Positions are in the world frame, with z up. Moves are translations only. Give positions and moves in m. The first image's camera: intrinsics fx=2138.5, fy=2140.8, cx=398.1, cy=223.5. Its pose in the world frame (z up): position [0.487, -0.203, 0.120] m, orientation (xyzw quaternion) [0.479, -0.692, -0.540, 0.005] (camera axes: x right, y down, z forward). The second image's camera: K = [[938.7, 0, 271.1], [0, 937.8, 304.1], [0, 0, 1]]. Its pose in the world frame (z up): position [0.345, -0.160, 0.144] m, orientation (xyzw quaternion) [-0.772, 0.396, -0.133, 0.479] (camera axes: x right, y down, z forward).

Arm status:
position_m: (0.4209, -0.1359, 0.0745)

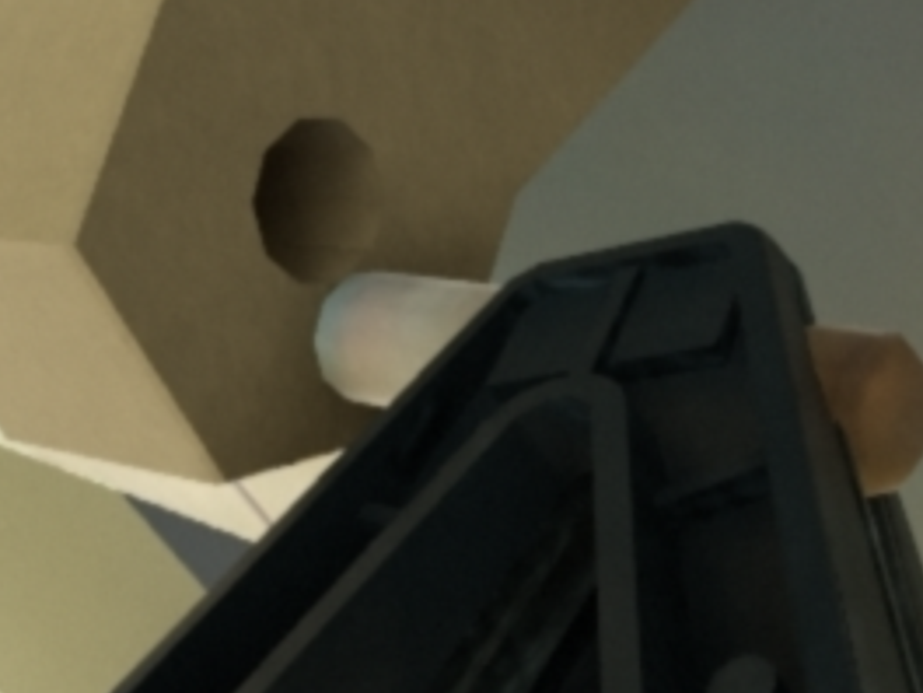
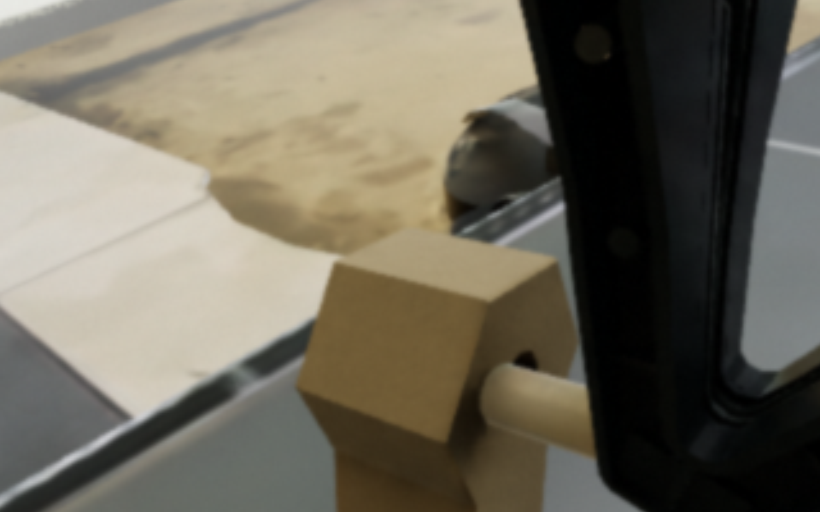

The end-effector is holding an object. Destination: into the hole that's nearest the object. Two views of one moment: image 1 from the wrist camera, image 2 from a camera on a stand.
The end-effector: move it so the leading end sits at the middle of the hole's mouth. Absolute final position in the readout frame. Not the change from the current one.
(0.4277, -0.1354, 0.0705)
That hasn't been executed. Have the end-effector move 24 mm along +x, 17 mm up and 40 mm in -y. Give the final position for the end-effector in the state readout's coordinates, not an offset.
(0.4449, -0.1759, 0.0915)
